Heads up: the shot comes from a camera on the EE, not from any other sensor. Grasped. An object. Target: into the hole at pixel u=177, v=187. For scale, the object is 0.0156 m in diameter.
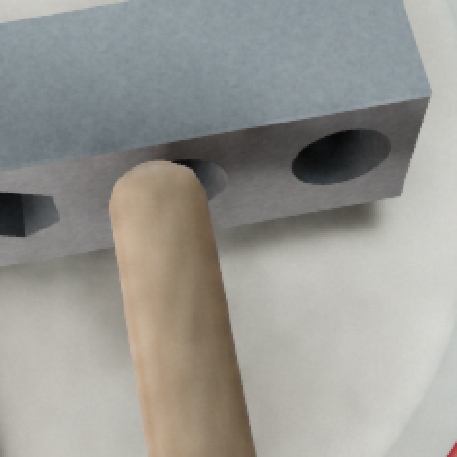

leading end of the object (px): (152, 172)
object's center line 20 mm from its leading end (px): (172, 288)
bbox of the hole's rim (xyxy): [127, 159, 227, 211]
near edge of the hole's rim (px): (173, 161)
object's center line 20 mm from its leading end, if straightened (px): (171, 284)
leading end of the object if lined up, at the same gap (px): (180, 202)
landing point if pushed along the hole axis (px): (149, 155)
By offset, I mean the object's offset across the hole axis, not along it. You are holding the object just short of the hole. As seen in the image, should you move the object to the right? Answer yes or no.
Yes
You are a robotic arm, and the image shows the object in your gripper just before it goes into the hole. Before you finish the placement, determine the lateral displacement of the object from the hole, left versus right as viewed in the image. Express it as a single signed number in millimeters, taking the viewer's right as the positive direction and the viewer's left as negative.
-3.7 mm
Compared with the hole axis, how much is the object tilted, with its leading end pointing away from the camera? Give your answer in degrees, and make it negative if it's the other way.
-6
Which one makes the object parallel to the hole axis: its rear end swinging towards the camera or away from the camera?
towards
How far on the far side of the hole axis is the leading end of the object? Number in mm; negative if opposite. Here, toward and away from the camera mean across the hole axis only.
-11.8
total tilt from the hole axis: 6 degrees
